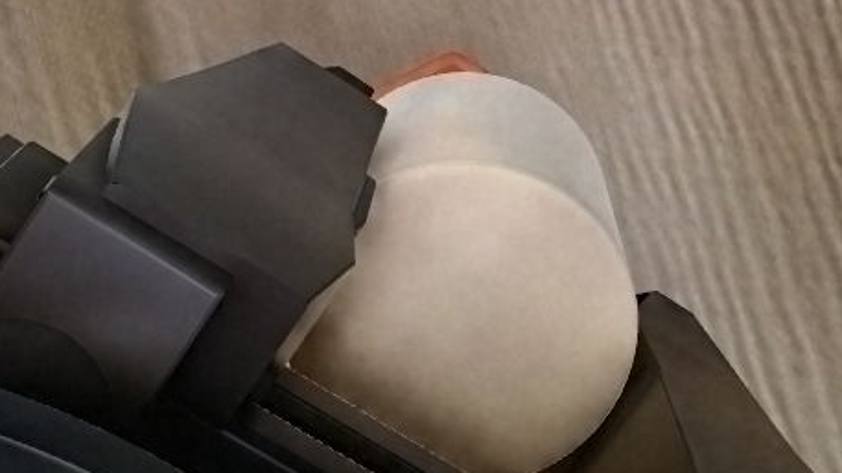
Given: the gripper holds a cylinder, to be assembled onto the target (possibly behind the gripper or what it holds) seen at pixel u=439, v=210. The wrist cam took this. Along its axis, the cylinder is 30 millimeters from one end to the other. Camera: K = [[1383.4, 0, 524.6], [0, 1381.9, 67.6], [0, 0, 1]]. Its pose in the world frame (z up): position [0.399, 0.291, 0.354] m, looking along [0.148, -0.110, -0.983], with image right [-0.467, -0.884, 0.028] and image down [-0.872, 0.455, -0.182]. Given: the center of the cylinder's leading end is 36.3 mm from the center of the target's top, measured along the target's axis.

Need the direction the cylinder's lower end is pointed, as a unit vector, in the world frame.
[0.38, -0.17, -0.91]
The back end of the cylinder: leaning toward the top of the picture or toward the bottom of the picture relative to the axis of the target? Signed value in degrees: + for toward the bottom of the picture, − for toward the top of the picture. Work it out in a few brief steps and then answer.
Lower end at (464, 207)
20 mm back along its center line: (466, 285)
If it were straight, that would be at (461, 189)
The difference has a component of 94.7 px toward the bottom of the picture
At about 11.45 px/mm, that's 94.7 / 11.45 = 8.3 mm
Its back end leans asin(8.3 / 20) = 25° that way, so its lower end points toward the top of the picture
Final answer: 25
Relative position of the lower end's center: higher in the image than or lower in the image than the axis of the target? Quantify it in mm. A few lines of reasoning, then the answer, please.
Lower end at (464, 207), target at (439, 210)
Gap along the axis ≈ 36.3 mm
Pushed straight on, it lands at (468, 231)
Its miss has a component of 20.4 px toward the bottom of the picture
Scale that way ≈ 7.85 px/mm
Offset = 20.4 / 7.85 = 2.6 mm
Final answer: 2.6 mm lower
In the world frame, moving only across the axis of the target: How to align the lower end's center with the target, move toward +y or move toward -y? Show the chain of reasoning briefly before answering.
Move to the right ≈ -3.8 mm, along [-0.47, -0.88, 0.00]
Move toward the bottom of the picture ≈ -2.6 mm, along [-0.88, 0.47, 0.00]
y: -3.8 × -0.88 + -2.6 × 0.47 = 2.1 mm
Final answer: +y
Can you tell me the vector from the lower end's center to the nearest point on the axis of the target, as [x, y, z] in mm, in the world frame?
[4.1, 2.1, 0.0]
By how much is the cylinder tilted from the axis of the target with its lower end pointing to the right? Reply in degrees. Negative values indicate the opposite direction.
-1
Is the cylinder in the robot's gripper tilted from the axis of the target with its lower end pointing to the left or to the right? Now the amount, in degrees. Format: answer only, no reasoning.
1° left
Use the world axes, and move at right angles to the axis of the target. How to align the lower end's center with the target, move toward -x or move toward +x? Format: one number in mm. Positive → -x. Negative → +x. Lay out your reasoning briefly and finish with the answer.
Move to the right ≈ -3.8 mm, along [-0.47, -0.88, 0.00]
Move toward the bottom of the picture ≈ -2.6 mm, along [-0.88, 0.47, 0.00]
x: -3.8 × -0.47 + -2.6 × -0.88 = 4.1 mm
Final answer: -4.1
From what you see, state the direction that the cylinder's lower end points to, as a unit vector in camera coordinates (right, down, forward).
[-0.05, -0.24, 0.97]
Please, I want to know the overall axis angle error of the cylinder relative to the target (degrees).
24
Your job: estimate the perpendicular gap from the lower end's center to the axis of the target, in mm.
4.6
